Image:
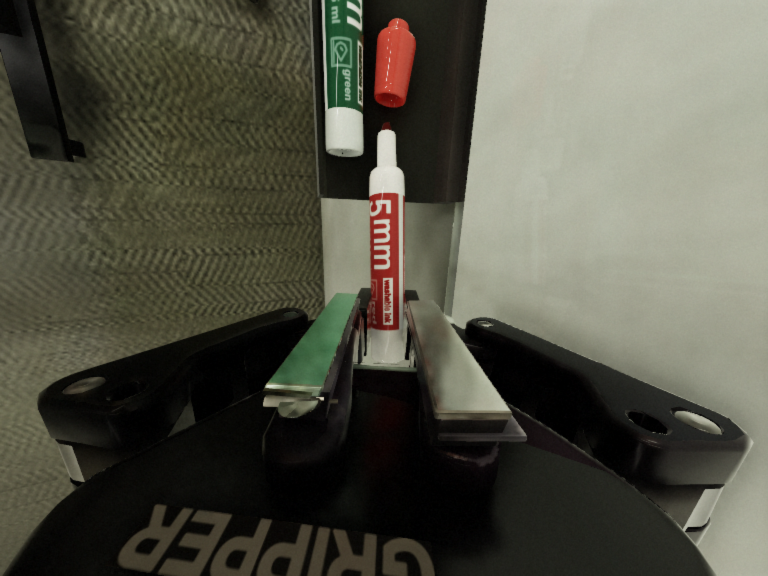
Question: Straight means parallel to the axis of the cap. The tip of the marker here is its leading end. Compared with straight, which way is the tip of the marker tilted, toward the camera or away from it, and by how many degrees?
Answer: Away from the camera, 10°
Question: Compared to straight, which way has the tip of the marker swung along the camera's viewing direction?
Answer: Away from the camera
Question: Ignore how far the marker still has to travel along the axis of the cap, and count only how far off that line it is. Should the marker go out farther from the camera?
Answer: Yes
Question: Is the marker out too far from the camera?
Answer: No
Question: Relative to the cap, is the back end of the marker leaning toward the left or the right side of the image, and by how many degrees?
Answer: Toward the right side, 8 degrees
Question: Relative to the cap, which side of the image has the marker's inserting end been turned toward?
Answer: Left
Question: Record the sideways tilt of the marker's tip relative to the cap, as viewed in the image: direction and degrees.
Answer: Left, 8°
